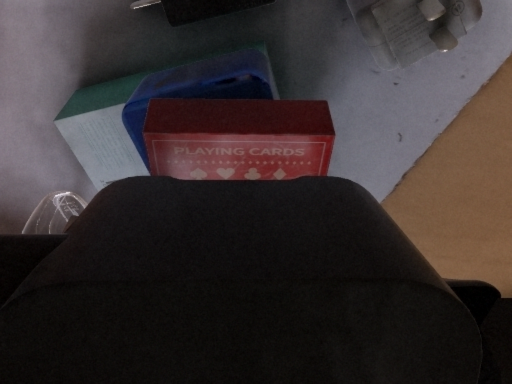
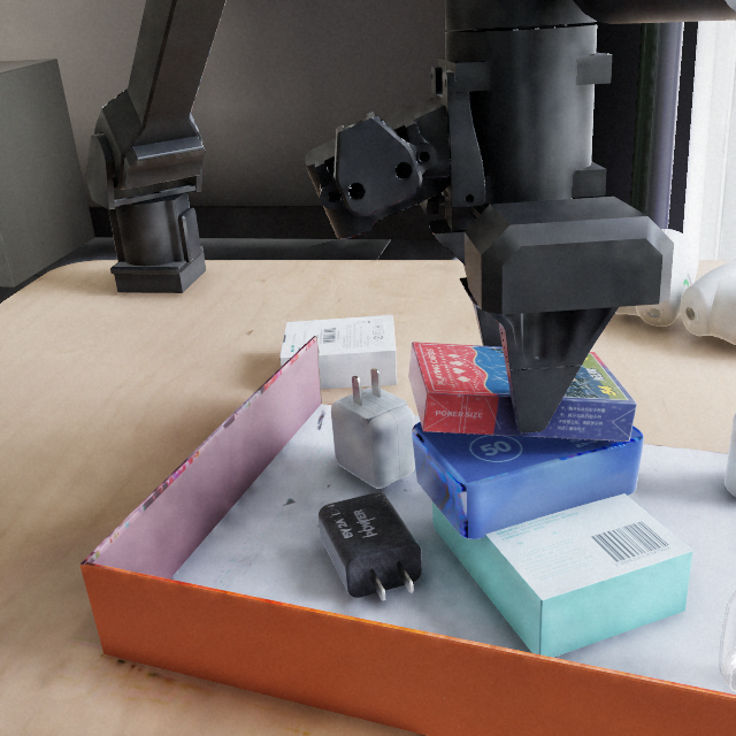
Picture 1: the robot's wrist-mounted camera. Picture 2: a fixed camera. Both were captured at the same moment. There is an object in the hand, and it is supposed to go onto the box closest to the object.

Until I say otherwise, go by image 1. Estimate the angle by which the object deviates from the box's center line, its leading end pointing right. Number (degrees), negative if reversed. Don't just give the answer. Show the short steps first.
Leading end at (238, 189)
10 mm back along its center line: (238, 207)
If it were straight, that would be at (237, 205)
The difference has a component of 1.8 px right
At about 2.57 px/mm, that's 1.8 / 2.57 = 0.7 mm
Its rear end leans asin(0.7 / 10) = 4° that way, so its leading end points left
Final answer: -4
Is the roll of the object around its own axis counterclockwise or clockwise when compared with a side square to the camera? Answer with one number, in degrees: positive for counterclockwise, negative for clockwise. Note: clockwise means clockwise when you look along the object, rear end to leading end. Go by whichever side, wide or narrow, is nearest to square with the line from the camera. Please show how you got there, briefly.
Across its leading end, its midline runs from (164, 188) to (311, 189)
Square to the camera, that would run from (164, 189) to (311, 189)
So it's rolled about 0°
Final answer: 0
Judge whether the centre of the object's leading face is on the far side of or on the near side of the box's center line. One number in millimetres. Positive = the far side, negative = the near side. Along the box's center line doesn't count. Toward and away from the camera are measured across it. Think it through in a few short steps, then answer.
Image 1: leading end at (238, 189), box at (225, 184)
Image 2: leading end at (512, 407), box at (525, 429)
Let g be the gap along the axis, d the offset away from image 1's camera, and s the offset to the right in image 1
s ≈ 5.8 mm
In image 1 it looks 1.0 mm out along the axis: 0.62 g + 0.78 d - 0.02 s = 1.0
In image 2 it looks 9.6 mm out along the axis: 0.87 g + 0.07 d + 0.49 s = 9.6
Solving: g = 8.2 mm, d = -5.1 mm
Final answer: -5.1
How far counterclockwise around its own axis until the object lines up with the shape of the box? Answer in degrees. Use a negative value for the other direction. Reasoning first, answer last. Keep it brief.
Across its leading end, its midline runs from (164, 188) to (311, 189)
Matched to the box, that would run from (170, 203) to (310, 173)
So it's rolled about 17° clockwise
Final answer: 17
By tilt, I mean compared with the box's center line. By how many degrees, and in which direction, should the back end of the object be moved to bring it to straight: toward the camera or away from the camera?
8°, toward the camera
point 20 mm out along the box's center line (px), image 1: (220, 216)
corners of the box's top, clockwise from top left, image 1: (112, 108), (265, 69), (314, 246), (196, 266)
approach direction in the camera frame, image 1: [0.02, -0.63, 0.78]
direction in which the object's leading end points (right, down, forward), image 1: [-0.03, -0.74, 0.67]
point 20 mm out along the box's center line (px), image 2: (525, 389)
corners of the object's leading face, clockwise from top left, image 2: (407, 377), (588, 387), (629, 442), (422, 432)
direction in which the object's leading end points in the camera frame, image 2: [-0.08, 0.93, 0.37]
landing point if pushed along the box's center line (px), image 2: (512, 423)
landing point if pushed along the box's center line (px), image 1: (239, 176)
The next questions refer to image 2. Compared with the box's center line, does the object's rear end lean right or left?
right
